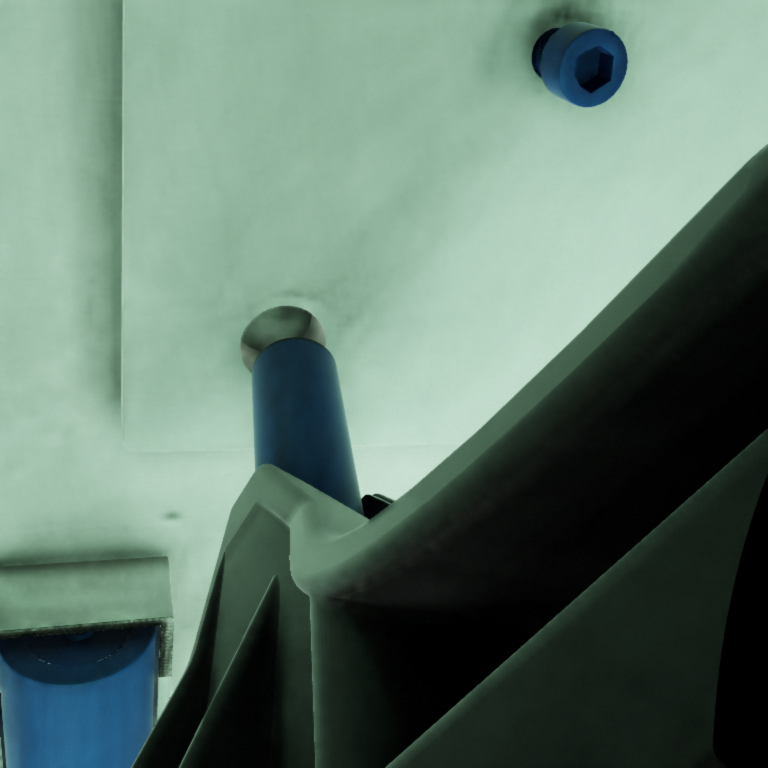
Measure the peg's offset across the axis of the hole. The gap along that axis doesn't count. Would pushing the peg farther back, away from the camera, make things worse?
Yes

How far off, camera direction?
0.8 mm too far from the camera.

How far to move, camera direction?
0.8 mm toward the camera.

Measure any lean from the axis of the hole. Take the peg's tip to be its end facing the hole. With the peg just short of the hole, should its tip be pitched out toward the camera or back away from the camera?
Back away from the camera

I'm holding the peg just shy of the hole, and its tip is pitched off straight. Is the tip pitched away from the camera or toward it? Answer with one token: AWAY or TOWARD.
TOWARD

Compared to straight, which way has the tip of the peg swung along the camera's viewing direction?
Toward the camera

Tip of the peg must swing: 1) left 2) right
1

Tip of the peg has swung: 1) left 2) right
2

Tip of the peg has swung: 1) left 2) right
2
